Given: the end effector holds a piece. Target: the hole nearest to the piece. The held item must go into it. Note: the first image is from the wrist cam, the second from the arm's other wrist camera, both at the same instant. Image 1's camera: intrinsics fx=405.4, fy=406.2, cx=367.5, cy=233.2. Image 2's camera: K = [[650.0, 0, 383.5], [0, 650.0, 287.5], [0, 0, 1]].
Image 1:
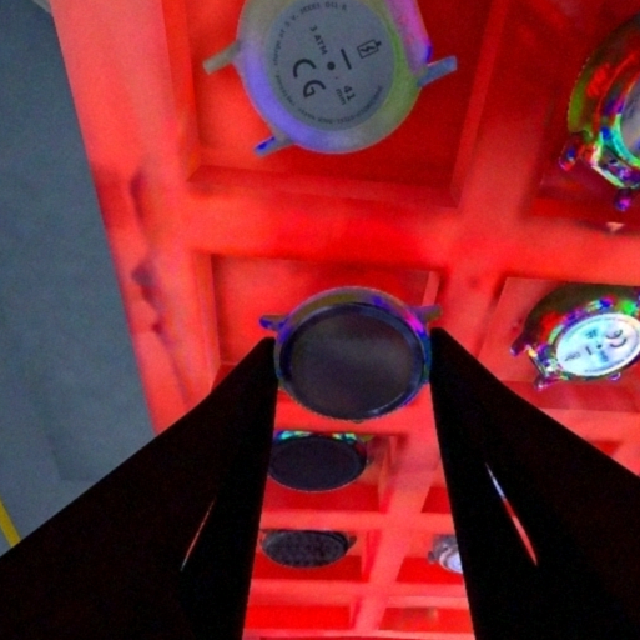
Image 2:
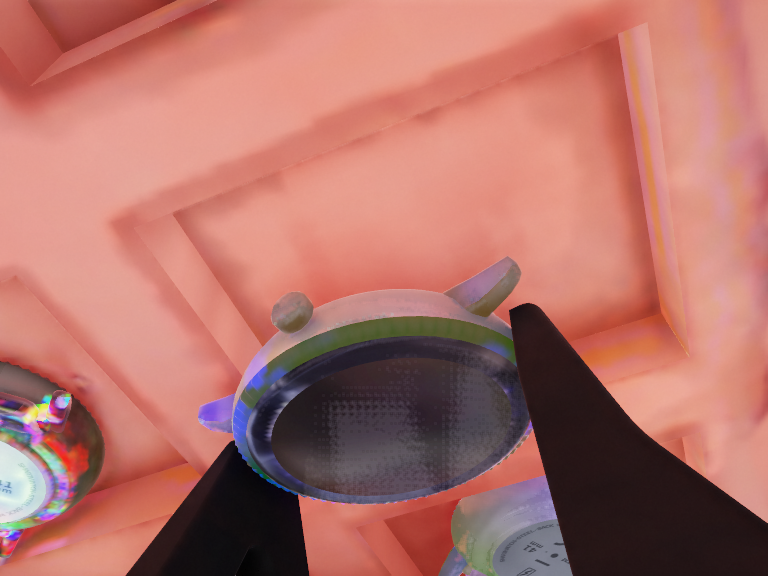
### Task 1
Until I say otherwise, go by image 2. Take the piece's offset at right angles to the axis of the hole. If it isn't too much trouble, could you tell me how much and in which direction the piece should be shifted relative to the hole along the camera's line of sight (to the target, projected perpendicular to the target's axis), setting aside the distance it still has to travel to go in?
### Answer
8 mm toward the camera
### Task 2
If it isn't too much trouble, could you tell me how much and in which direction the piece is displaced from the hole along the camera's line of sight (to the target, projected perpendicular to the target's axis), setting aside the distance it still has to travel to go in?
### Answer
8 mm away from the camera
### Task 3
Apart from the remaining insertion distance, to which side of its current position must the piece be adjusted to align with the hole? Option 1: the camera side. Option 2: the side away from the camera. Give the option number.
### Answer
1
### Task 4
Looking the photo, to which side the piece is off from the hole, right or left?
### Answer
Left
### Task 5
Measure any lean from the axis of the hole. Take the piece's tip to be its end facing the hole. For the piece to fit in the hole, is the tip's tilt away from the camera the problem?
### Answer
No
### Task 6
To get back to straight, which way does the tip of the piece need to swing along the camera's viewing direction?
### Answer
Away from the camera
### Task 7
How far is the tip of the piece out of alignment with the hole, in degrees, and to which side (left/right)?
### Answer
3 degrees, left
